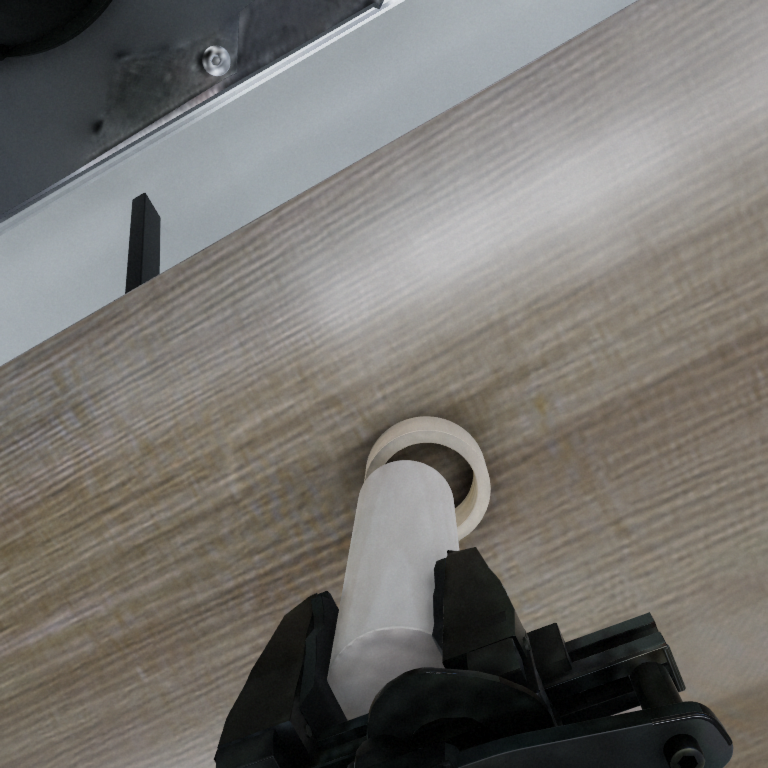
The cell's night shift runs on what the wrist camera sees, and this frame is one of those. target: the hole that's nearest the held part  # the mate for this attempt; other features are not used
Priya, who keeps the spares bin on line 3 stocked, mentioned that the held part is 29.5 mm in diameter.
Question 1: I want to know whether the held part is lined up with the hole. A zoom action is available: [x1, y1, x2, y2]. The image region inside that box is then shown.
[210, 360, 560, 710]
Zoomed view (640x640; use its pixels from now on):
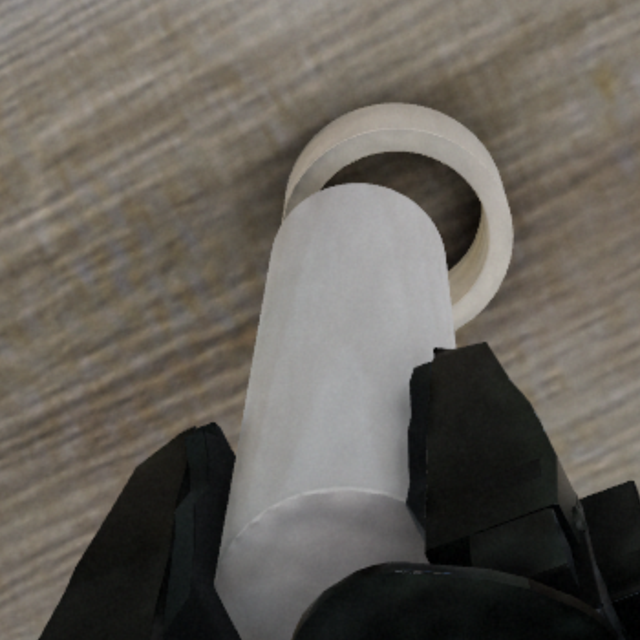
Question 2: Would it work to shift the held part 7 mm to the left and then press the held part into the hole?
No. That move goes the wrong way. Move the held part 7 mm to the right. Then push it straight in.
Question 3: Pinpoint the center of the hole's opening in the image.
(396, 239)
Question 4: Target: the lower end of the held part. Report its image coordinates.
(358, 264)
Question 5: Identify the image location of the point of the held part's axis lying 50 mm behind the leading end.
(353, 413)
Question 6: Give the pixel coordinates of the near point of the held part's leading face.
(354, 181)
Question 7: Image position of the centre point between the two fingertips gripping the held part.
(350, 466)
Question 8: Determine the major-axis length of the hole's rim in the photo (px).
184 px
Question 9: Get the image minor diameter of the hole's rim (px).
171 px
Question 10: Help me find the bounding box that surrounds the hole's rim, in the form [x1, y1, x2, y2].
[305, 151, 488, 324]
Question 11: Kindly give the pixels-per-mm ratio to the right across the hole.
5.7
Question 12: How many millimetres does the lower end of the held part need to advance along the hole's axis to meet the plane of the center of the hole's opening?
13 mm
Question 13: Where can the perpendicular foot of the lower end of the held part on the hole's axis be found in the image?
(398, 267)
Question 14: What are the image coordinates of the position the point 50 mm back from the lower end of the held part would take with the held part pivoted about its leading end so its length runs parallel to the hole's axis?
(359, 407)
